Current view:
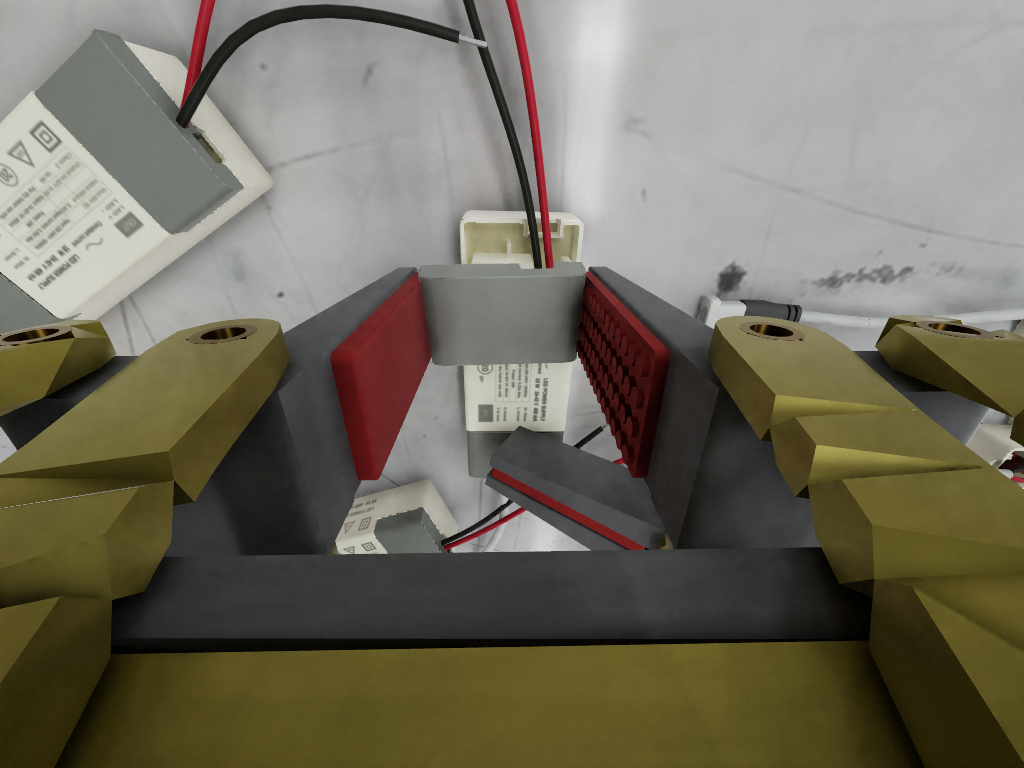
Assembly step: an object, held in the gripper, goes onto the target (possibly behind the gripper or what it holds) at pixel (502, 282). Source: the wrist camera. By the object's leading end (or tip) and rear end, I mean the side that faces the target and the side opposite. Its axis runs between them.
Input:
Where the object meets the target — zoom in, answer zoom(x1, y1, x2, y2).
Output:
zoom(400, 210, 610, 420)
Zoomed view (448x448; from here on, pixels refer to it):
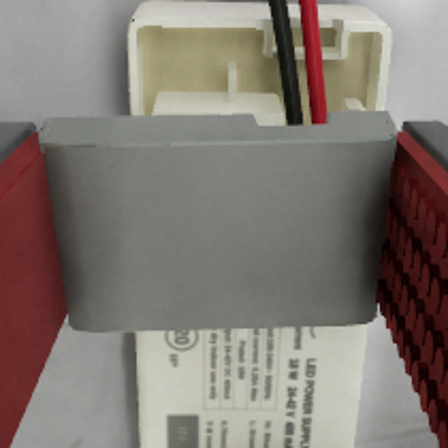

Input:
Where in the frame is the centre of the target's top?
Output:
(217, 154)

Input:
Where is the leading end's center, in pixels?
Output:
(219, 188)

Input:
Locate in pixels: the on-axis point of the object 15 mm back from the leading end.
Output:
(221, 244)

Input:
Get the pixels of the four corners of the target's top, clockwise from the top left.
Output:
(150, 109), (285, 112), (281, 195), (152, 193)

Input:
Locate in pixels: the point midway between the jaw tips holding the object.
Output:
(220, 219)

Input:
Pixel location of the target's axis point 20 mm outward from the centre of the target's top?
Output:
(219, 196)

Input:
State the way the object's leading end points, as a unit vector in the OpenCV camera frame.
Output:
[-0.03, -0.62, 0.79]

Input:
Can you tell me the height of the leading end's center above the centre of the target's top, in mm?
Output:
18.2 mm

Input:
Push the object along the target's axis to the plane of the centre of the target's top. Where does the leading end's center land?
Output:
(218, 151)

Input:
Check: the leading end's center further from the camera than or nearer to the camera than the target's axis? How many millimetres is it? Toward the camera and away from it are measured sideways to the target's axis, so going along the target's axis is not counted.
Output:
nearer, 0.4 mm

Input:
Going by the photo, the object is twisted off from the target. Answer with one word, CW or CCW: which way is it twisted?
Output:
CCW

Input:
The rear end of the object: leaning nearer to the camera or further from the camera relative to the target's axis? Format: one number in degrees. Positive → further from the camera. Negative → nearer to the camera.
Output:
8

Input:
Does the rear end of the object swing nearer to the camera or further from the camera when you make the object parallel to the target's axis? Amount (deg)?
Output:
nearer, 8°

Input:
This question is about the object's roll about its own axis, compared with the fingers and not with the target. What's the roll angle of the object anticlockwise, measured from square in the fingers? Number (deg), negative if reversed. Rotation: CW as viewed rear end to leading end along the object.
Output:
1
